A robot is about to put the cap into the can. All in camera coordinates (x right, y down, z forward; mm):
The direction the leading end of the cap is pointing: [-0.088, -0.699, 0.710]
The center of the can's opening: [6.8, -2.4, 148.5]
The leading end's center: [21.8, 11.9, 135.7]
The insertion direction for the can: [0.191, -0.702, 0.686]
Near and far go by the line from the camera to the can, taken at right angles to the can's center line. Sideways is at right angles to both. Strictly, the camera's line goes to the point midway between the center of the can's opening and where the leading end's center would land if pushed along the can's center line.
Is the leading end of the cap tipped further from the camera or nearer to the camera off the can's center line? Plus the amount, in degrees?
Further, 2 degrees
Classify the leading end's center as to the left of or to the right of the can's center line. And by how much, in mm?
Right, 18.4 mm
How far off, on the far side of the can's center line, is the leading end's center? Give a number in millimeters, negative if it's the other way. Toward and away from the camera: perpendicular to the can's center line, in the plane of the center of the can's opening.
+0.1
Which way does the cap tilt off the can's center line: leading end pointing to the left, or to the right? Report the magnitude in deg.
Left, 16 degrees
